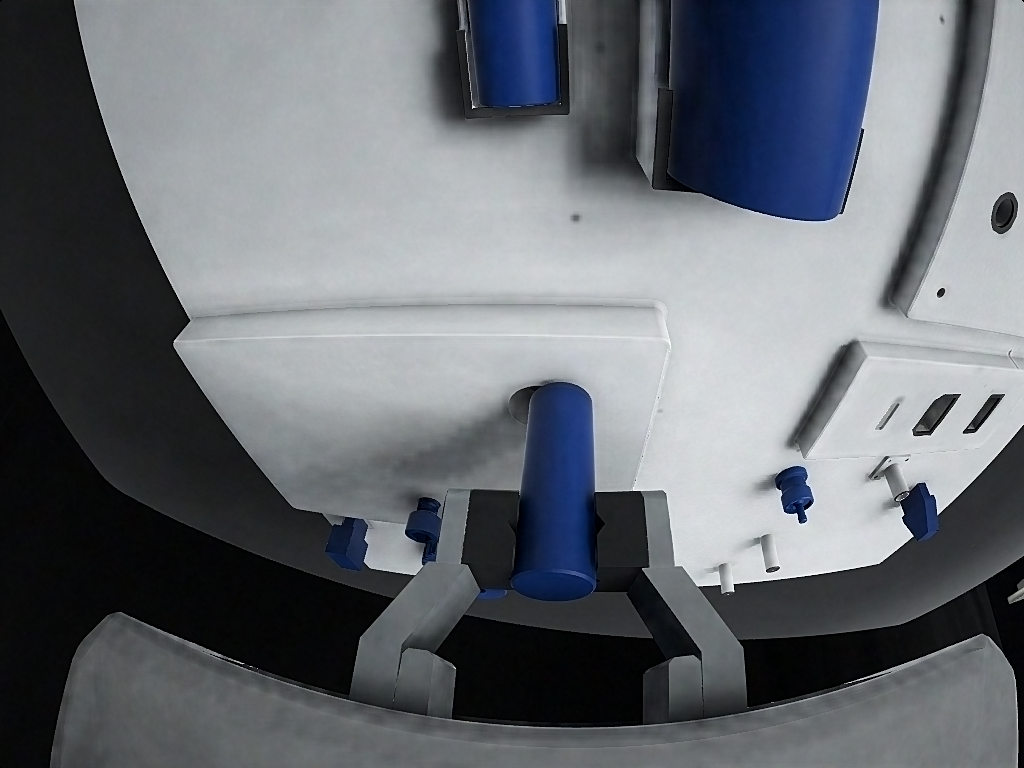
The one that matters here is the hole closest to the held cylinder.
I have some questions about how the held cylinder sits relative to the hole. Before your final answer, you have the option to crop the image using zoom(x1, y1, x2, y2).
zoom(340, 210, 740, 610)
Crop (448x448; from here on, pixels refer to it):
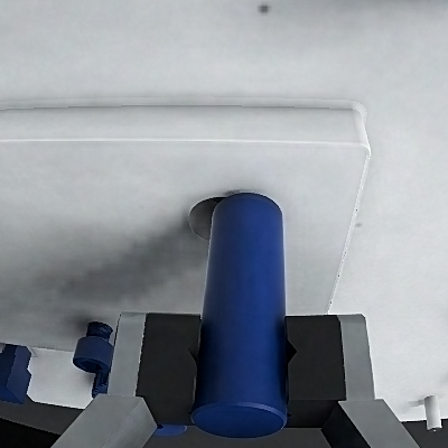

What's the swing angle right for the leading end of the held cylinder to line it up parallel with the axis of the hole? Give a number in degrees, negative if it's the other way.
0

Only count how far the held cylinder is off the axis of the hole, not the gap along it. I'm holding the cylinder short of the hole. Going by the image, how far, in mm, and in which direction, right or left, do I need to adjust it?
5.6 mm, left

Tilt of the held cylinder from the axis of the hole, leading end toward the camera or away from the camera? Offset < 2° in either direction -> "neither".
Away

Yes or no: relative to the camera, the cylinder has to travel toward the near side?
No

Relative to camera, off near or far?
Near

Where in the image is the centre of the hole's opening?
[223, 221]

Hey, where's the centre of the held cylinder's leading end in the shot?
[247, 217]

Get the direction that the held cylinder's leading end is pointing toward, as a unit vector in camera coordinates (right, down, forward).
[0.10, -0.67, 0.74]

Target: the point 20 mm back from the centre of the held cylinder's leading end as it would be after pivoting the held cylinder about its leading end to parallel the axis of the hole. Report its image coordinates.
[245, 289]

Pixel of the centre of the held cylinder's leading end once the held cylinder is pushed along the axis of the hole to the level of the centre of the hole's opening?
[247, 211]
